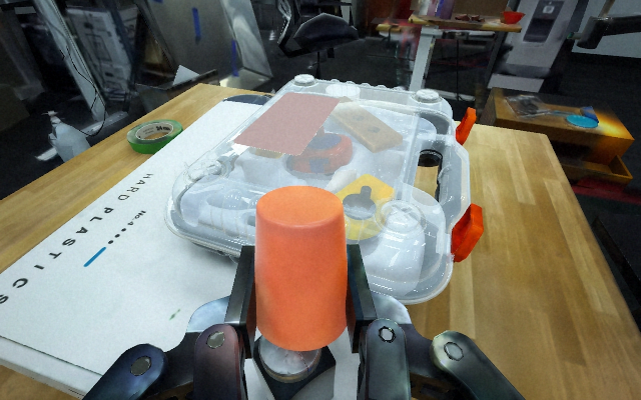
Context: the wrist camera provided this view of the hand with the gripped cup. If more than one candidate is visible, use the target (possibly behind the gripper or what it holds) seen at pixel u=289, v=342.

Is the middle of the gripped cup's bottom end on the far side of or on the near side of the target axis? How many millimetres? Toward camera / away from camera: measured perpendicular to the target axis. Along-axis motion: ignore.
Far side, 1.0 mm

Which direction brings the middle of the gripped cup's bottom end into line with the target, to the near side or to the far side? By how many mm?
Near side, 1.0 mm

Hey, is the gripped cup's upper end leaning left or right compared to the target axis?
Right

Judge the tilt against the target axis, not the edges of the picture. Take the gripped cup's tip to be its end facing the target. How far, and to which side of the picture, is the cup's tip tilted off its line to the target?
3° to the left

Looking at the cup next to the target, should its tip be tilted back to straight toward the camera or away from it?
Its tip should be tilted back away from the camera.

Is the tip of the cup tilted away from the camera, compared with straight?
No

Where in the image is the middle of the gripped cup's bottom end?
(302, 309)

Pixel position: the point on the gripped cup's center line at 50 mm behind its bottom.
(300, 207)

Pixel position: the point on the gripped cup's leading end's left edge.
(253, 314)

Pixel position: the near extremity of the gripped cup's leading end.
(308, 352)

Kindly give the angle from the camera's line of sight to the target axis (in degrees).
23°

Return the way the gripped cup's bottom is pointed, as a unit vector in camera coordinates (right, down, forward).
[-0.01, 0.88, 0.47]

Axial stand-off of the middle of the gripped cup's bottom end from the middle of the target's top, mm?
28.6 mm

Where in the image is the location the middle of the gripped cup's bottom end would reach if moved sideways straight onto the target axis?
(285, 313)

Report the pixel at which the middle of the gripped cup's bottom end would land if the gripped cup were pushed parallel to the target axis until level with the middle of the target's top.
(304, 337)

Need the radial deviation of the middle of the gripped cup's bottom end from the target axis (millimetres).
7.3 mm
